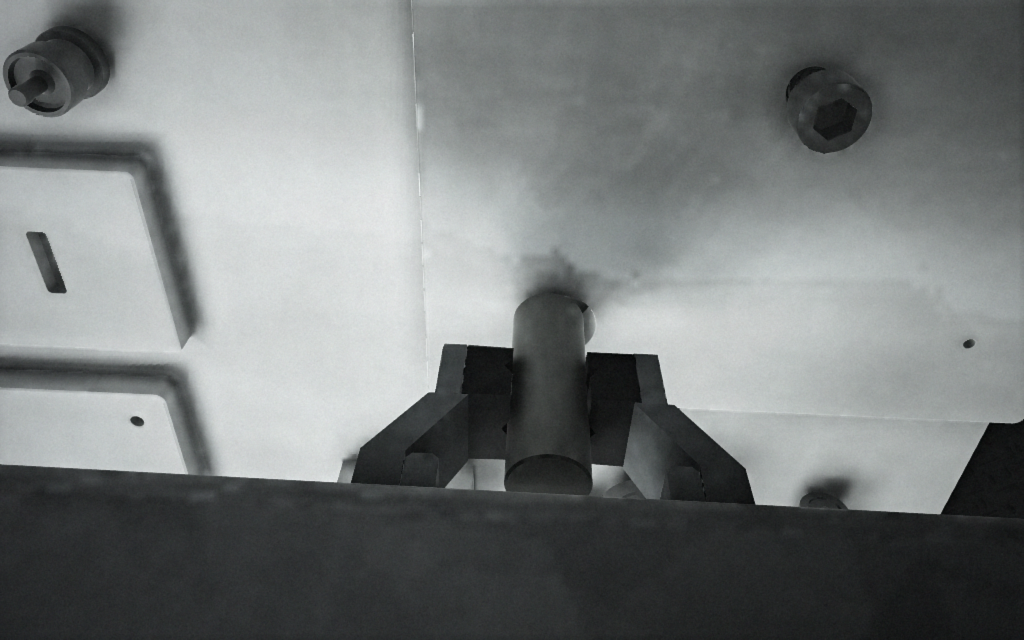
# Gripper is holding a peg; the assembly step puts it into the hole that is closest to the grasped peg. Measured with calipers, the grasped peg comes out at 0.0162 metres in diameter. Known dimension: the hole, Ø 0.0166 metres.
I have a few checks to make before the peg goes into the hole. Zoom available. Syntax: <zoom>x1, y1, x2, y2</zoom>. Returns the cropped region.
<zoom>330, 160, 700, 530</zoom>
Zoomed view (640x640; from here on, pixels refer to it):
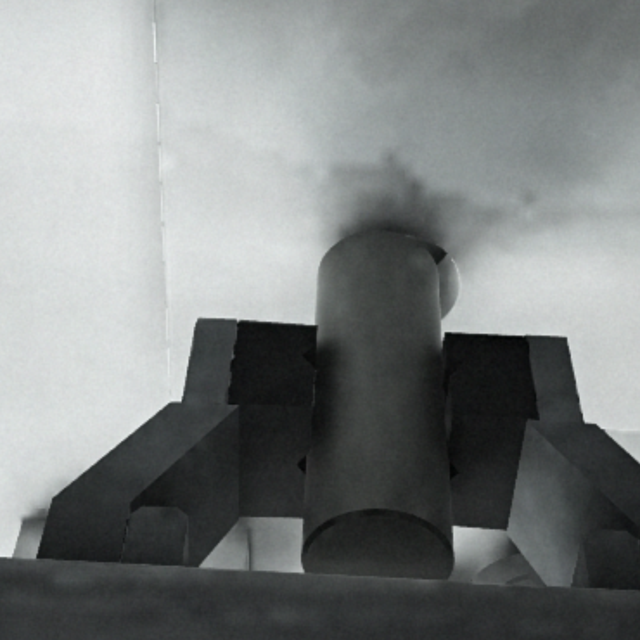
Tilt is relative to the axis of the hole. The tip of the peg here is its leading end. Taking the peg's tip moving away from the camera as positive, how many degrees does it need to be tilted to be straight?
2°
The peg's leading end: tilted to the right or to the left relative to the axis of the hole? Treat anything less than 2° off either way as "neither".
neither
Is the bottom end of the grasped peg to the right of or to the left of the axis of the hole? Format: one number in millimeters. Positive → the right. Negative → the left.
-2.7
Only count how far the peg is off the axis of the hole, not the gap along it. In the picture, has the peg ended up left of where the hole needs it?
Yes
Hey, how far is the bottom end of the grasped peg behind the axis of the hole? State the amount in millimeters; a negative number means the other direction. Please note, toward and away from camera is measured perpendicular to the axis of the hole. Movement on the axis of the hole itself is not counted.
-3.3
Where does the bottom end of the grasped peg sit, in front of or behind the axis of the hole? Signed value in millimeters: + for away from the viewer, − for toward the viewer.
-3.3
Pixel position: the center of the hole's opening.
(397, 286)
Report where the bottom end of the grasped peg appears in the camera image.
(377, 276)
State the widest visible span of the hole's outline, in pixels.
123 px
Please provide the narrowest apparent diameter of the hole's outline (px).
99 px
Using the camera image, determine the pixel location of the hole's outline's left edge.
(336, 287)
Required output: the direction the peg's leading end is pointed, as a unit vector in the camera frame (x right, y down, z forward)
[0.04, -0.62, 0.78]
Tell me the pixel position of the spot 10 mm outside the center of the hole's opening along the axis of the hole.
(399, 331)
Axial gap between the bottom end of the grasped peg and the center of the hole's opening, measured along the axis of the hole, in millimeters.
2.3 mm
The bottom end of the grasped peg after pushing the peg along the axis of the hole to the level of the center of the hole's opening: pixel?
(377, 266)
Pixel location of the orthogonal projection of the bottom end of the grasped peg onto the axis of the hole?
(398, 296)
